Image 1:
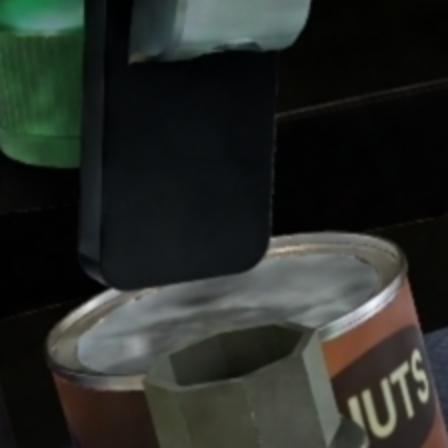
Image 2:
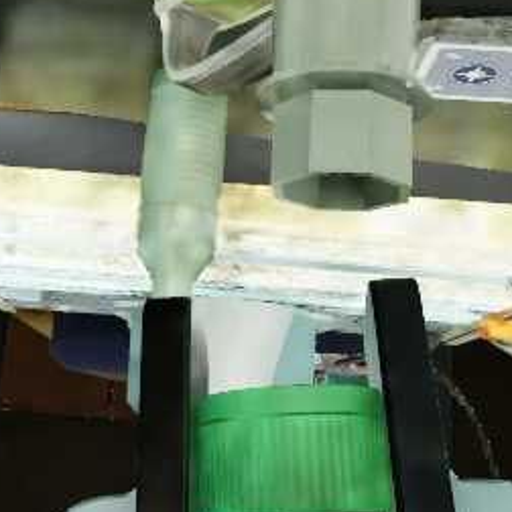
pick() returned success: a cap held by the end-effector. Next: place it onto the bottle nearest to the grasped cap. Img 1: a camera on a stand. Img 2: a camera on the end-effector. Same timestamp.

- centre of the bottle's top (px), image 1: [229, 354]
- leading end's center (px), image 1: [111, 126]
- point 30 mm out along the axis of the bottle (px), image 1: [163, 114]
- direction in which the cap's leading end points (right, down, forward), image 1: [0.11, 0.93, 0.35]
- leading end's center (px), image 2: [288, 397]
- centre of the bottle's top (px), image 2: [340, 193]
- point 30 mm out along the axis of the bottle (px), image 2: [334, 405]
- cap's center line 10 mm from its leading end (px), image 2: [294, 472]
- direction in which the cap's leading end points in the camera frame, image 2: [-0.04, -0.93, 0.37]
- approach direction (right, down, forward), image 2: [0.08, -0.95, 0.30]
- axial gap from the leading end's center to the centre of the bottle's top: 29.2 mm
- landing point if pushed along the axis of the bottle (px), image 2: [297, 198]
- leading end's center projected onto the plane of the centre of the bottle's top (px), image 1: [175, 358]
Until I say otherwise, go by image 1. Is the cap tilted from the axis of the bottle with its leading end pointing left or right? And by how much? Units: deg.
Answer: left, 6 degrees
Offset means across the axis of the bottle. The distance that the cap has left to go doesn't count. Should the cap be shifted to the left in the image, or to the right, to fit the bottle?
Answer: It should be shifted to the right.
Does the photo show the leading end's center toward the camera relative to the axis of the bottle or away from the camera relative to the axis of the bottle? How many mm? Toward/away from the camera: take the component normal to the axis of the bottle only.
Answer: away, 4.2 mm
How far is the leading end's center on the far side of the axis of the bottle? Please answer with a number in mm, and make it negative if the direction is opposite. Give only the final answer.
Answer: +4.2
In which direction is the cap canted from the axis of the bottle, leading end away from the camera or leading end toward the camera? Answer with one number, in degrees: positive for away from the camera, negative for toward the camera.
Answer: +5
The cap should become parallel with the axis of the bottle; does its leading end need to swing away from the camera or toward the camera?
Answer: toward
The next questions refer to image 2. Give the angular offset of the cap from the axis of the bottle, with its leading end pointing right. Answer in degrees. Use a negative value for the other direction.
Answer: -7
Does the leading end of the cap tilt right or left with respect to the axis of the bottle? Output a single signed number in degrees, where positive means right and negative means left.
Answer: -7
